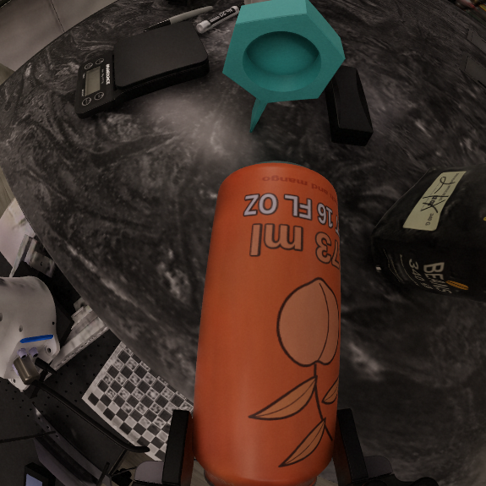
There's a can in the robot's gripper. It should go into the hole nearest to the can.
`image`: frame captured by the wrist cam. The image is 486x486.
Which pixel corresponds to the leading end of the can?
(278, 186)

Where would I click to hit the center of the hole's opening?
(281, 64)

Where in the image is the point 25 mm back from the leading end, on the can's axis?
(276, 226)

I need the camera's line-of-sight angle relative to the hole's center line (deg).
37

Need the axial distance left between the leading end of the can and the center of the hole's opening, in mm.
121.6

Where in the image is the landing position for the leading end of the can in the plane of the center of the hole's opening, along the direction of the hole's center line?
(283, 58)

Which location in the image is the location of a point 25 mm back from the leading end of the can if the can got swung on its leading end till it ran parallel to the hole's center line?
(276, 227)

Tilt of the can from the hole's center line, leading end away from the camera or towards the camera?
away

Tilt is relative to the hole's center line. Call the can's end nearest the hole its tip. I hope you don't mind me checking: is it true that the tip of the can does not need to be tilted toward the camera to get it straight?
No

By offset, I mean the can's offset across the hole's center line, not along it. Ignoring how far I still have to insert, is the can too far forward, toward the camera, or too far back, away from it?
It's too far forward.

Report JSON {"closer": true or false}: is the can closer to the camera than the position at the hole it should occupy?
{"closer": true}

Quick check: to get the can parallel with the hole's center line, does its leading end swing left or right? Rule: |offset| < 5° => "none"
none

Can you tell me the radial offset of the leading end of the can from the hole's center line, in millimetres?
6.1
